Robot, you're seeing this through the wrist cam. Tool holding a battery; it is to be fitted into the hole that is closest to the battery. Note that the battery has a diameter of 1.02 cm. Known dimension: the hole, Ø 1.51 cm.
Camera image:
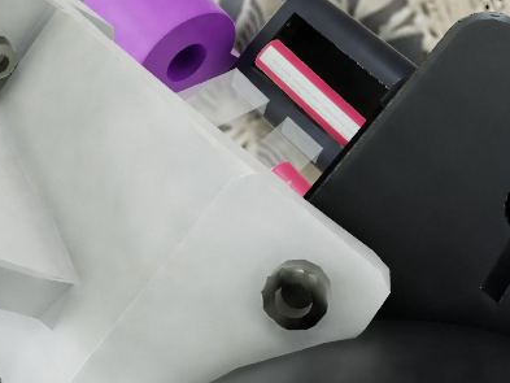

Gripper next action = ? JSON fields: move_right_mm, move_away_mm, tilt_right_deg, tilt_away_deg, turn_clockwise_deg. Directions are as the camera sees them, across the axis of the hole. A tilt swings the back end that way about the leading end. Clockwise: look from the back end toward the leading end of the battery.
{"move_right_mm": 3.0, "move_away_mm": 7.3, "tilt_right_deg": 0, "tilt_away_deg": 0, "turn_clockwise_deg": 0}
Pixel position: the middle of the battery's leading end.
[271, 171]
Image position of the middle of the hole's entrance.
[186, 62]
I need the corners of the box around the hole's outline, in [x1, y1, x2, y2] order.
[166, 43, 206, 81]
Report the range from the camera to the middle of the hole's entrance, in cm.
19.5 cm
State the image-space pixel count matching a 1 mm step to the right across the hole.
3.2
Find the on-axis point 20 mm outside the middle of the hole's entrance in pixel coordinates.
[225, 106]
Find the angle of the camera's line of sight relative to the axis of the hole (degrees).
59 degrees
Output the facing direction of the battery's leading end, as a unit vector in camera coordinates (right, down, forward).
[-0.68, -0.65, 0.34]
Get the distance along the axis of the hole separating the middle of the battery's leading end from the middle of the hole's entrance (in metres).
0.0470 m
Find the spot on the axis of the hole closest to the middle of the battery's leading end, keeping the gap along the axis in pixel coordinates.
[285, 170]
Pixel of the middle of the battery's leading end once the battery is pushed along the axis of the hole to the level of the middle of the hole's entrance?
[171, 59]
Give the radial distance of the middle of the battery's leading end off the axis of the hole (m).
0.0079 m
